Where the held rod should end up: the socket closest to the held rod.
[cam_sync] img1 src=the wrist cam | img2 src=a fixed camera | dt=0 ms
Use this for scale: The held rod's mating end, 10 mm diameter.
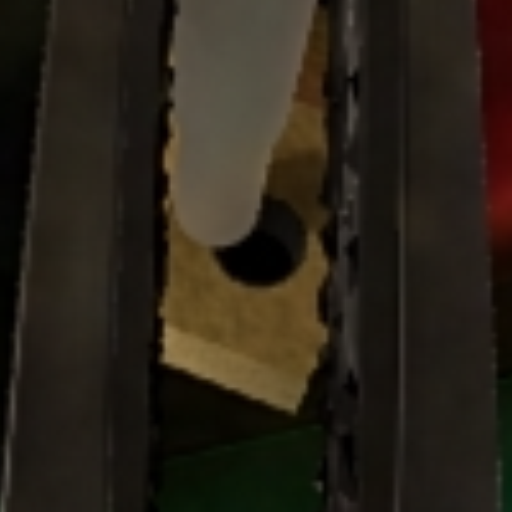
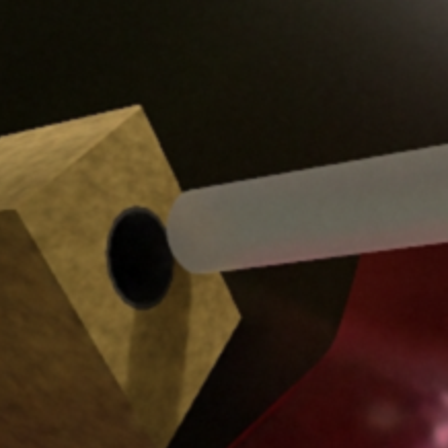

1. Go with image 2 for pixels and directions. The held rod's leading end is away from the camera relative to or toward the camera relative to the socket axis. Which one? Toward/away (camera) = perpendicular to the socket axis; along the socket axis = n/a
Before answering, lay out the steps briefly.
Image 2: leading end at (187, 233), socket at (142, 257)
Image 1: leading end at (216, 208), socket at (259, 241)
Let g be the gap along the axis, d the offset away from image 2's camera, and s the offset downward in image 2
s ≈ -2.0 mm
In image 2 it looks 5.5 mm out along the axis: 0.79 g + 0.62 d + 0.01 s = 5.5
In image 1 it looks -5.9 mm across the axis (right is positive): -0.78 d + 0.62 s = -5.9
Solving: g = 2.3 mm, d = 6.0 mm
Answer: Away
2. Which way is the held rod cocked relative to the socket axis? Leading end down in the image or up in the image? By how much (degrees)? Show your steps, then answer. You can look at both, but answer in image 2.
Leading end at (187, 233)
30 mm back along its center line: (428, 195)
If it were straight, that would be at (429, 196)
The difference has a component of 0.4 px up in the image
At about 9.6 px/mm, that's 0.4 / 9.6 = 0.0 mm
Its rear end leans asin(0.0 / 30) = 0° that way
Answer: 0°
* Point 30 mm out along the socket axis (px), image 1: (276, 166)
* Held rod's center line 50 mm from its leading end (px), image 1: (236, 58)
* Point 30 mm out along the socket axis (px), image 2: (393, 221)
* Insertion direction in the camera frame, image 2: [-0.93, 0.16, 0.34]
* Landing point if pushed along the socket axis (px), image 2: (171, 235)
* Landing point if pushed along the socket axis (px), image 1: (215, 213)
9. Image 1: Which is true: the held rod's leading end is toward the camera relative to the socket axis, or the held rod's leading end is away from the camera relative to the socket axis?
Away
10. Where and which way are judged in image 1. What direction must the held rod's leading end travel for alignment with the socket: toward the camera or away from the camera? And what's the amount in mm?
Toward, 2.4 mm
